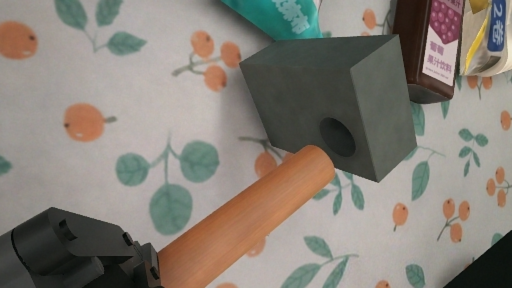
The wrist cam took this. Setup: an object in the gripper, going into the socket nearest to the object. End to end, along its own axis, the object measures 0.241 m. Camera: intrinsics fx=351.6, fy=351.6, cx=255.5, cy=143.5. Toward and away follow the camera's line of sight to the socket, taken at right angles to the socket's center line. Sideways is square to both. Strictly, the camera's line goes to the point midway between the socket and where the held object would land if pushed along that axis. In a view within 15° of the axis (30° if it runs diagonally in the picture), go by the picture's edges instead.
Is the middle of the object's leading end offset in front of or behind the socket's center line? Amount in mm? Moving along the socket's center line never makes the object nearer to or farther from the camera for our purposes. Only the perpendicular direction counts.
8.7 mm behind
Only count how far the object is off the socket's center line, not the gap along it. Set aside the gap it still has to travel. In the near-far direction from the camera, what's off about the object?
It's too far from the camera.
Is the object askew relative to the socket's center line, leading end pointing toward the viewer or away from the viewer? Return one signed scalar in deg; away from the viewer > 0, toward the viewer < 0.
2
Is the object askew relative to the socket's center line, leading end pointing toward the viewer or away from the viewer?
Away
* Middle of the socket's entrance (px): [337, 137]
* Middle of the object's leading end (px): [319, 162]
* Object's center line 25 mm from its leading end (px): [290, 185]
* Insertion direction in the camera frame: [0.75, -0.54, 0.39]
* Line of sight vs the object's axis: 59 deg
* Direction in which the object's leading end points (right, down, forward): [0.76, -0.50, 0.42]
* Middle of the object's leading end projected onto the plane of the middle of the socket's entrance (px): [336, 148]
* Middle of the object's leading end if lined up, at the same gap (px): [319, 151]
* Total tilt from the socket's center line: 3 deg
